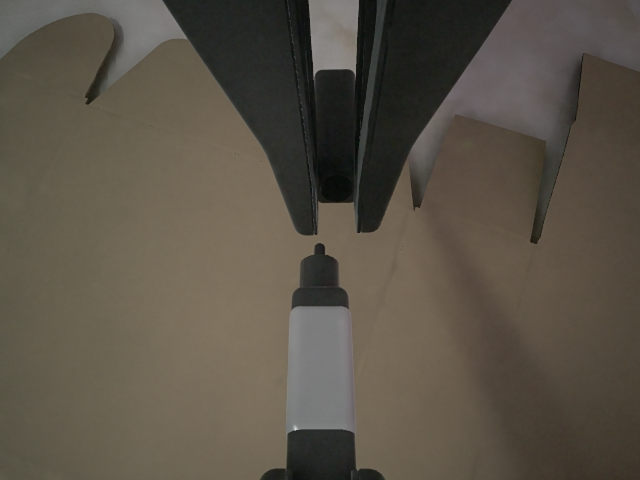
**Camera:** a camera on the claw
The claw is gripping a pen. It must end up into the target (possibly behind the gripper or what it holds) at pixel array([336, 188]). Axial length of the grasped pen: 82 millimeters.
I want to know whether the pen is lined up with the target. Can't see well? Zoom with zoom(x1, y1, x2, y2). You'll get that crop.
zoom(180, 120, 500, 440)
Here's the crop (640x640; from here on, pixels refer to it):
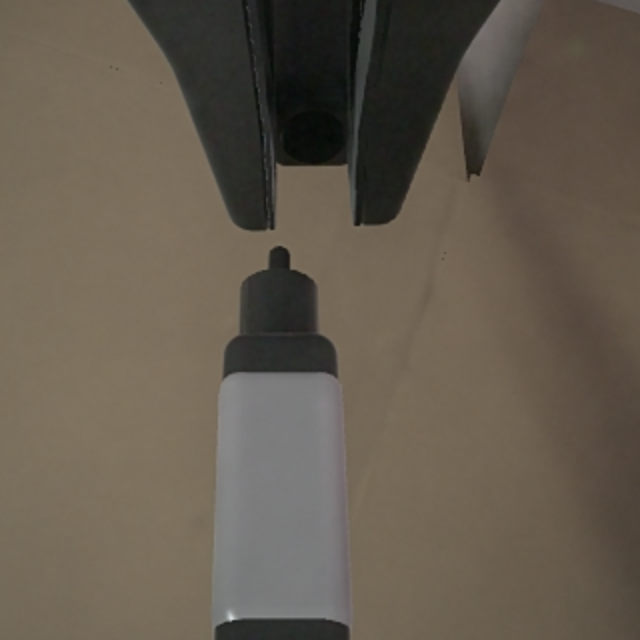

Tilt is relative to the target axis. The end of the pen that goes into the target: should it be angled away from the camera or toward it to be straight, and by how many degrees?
Toward the camera, 7°

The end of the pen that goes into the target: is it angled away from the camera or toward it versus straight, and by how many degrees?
Away from the camera, 7°

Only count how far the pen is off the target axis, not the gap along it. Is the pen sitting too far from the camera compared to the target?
No

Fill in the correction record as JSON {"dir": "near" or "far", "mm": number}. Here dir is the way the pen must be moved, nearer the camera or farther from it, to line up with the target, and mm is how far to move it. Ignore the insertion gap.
{"dir": "far", "mm": 4}
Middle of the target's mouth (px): (313, 136)
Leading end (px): (279, 248)
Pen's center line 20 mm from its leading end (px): (279, 386)
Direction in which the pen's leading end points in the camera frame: [-0.01, -0.77, 0.64]
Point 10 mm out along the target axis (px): (314, 197)
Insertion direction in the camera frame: [0.00, -0.84, 0.54]
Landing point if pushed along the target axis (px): (279, 120)
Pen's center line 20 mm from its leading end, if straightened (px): (279, 396)
